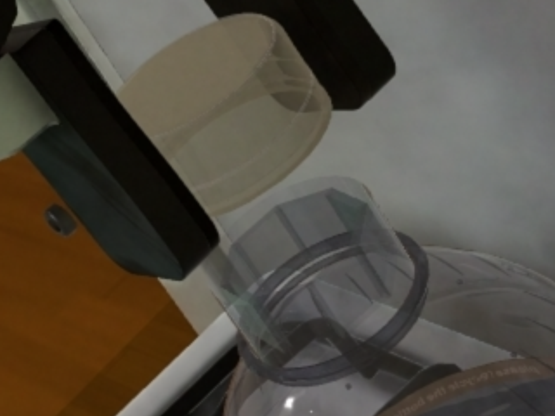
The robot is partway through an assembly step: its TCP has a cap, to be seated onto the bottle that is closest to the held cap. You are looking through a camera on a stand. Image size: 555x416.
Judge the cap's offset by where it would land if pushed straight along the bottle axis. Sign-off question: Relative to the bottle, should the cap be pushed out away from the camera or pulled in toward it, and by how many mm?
In toward the camera, 4.8 mm
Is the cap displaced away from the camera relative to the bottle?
Yes
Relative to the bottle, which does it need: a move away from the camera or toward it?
toward
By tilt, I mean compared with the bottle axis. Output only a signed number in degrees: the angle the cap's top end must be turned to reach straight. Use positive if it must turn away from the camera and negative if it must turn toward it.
-2
